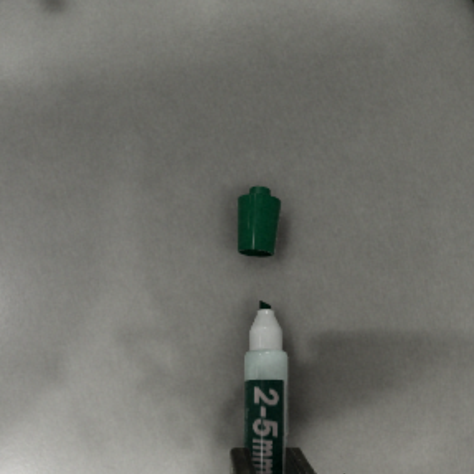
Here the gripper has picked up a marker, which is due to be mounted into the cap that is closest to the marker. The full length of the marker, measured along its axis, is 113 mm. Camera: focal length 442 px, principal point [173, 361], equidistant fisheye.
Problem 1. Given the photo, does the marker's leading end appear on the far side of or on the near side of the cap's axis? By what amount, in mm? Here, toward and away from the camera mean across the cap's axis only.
Can't tell exactly from this view: somewhere between 5.0 mm to the near side and 9.0 mm to the far side. I'd look again from closer, or from another side.
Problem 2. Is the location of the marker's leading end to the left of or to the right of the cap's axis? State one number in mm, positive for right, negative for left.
4.5
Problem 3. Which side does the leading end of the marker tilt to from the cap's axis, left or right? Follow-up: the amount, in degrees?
6° left
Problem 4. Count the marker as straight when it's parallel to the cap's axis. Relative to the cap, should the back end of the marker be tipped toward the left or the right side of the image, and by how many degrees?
Toward the left side, 6 degrees
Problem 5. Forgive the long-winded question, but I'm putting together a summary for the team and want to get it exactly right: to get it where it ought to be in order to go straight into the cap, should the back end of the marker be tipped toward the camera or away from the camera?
Away
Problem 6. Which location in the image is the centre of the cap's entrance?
[255, 253]
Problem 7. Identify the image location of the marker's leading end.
[263, 300]
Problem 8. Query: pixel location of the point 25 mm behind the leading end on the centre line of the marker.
[263, 360]
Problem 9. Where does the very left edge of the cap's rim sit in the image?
[239, 251]
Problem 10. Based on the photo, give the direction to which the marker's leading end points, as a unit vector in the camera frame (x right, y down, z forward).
[0.03, -0.99, 0.14]
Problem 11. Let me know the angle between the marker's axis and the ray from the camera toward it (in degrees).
74
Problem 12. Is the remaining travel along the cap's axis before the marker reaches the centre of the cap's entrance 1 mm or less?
no
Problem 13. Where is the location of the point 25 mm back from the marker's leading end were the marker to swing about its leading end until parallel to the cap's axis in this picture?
[257, 360]
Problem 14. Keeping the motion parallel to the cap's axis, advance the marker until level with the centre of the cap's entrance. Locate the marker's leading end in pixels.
[266, 255]
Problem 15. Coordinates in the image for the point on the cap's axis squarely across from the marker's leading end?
[252, 298]
